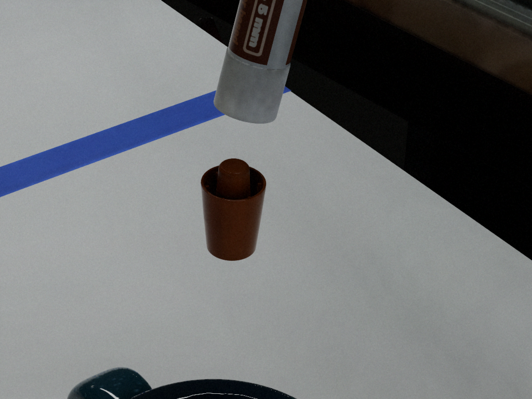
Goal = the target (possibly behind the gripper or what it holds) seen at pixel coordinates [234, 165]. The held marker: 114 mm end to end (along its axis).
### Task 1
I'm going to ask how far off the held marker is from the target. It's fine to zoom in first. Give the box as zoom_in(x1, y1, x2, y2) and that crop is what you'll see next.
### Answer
zoom_in(110, 0, 380, 270)
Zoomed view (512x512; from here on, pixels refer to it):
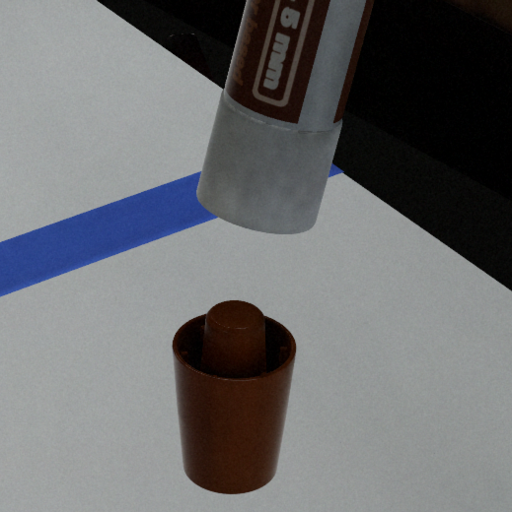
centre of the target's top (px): [235, 314]
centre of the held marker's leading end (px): [255, 208]
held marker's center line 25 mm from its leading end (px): [297, 49]
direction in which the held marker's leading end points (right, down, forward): [-0.24, 0.88, 0.41]
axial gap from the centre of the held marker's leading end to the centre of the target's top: 20 mm
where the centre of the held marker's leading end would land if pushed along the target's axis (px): [251, 321]
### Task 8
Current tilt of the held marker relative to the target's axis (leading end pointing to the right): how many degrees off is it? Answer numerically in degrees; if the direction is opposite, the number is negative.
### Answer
-12
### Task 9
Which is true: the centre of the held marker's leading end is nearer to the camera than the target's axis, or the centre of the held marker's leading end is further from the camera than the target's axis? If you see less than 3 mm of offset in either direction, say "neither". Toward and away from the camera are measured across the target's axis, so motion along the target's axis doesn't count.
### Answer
neither
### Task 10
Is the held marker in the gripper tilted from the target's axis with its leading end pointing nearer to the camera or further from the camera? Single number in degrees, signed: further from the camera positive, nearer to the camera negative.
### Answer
-10
